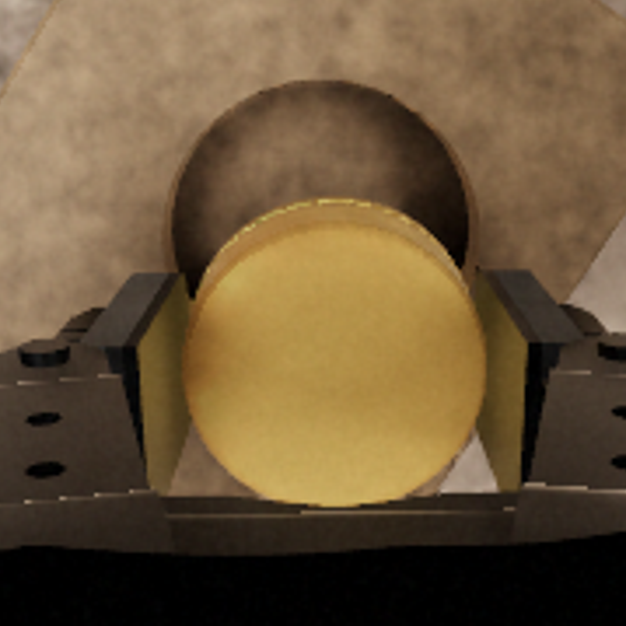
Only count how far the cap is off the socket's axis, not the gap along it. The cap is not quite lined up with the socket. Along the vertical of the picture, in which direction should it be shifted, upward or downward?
Upward
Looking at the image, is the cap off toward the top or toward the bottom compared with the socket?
It's off toward the bottom of the image.
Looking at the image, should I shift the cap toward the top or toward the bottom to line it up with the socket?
Shift it toward the top of the image.
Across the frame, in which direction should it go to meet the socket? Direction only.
left
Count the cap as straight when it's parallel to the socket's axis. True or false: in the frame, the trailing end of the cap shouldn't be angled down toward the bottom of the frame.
True
